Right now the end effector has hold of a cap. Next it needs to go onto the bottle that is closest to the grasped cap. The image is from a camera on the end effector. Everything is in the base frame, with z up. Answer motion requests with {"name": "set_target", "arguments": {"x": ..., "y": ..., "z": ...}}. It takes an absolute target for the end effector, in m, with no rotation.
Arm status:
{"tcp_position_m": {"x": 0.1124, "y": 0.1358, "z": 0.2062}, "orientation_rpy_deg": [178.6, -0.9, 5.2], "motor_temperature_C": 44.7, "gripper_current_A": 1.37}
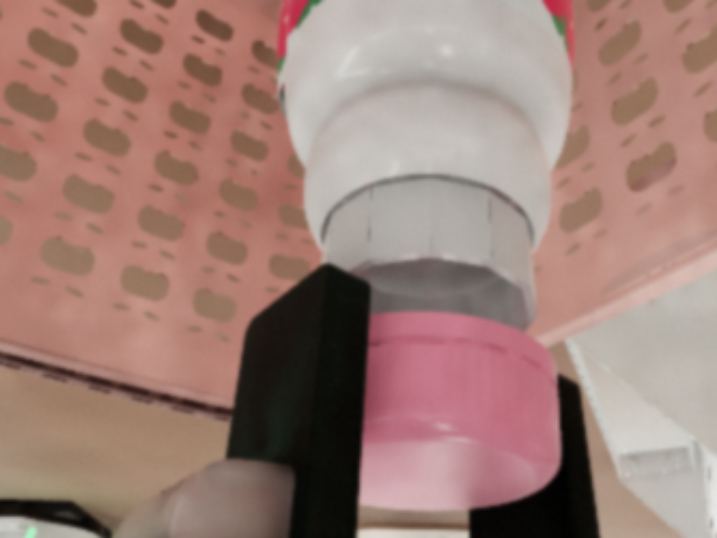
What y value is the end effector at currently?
0.1358
